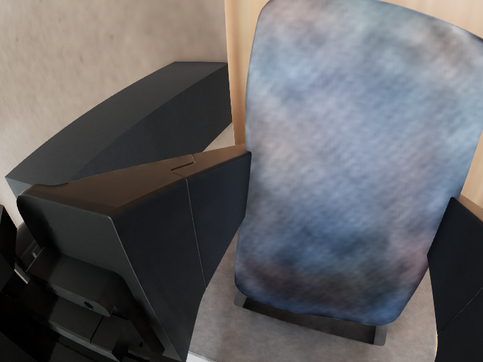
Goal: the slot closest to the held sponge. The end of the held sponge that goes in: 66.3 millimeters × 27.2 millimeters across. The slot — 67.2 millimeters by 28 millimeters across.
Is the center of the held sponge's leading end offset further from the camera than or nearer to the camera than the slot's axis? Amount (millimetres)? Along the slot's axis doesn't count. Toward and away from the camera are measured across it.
0 mm
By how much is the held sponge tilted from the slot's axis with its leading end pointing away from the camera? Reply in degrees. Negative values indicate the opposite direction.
-12.6
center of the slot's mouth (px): [315, 300]
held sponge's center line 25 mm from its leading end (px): [329, 249]
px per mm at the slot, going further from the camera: 1.9
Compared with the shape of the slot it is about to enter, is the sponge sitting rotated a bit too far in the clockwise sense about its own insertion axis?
No
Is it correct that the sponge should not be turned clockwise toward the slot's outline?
No
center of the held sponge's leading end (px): [317, 295]
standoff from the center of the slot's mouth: 5 mm
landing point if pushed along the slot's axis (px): [315, 300]
